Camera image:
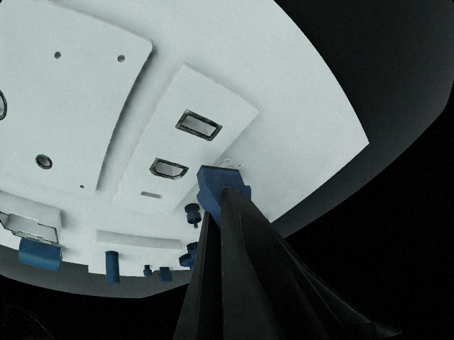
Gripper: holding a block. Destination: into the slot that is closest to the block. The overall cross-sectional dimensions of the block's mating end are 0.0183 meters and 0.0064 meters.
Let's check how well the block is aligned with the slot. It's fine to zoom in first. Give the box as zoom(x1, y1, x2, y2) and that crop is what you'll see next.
zoom(130, 70, 260, 200)
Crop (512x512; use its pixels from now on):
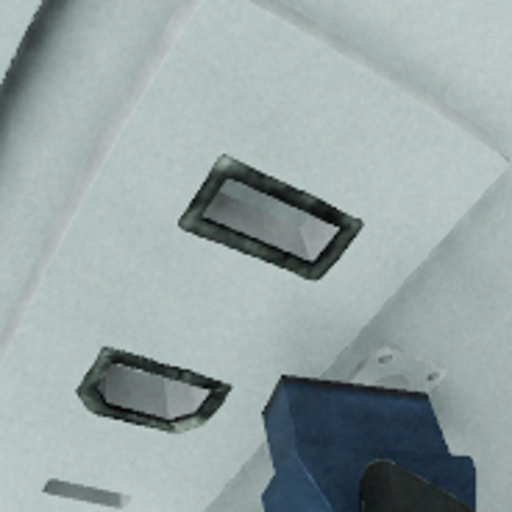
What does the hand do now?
Turn the block 12° clockwise, as seen from its tail end. Shift the block 2.2 mm left and 3.4 mm towards the camera. Then guide it straight in.
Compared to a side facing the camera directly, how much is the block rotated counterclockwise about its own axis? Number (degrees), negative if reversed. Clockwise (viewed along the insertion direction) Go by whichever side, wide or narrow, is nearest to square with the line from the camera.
-36
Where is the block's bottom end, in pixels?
x=346, y=402
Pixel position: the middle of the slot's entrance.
x=273, y=224
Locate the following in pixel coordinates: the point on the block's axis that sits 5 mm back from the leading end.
x=357, y=438
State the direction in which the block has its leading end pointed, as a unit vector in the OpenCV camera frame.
[-0.26, -0.76, 0.60]
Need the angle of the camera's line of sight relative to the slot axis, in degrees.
37°
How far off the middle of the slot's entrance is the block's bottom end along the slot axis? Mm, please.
30.5 mm
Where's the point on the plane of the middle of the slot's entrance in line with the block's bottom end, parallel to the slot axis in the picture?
x=294, y=238
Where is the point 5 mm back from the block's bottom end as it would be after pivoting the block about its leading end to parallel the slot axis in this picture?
x=357, y=437
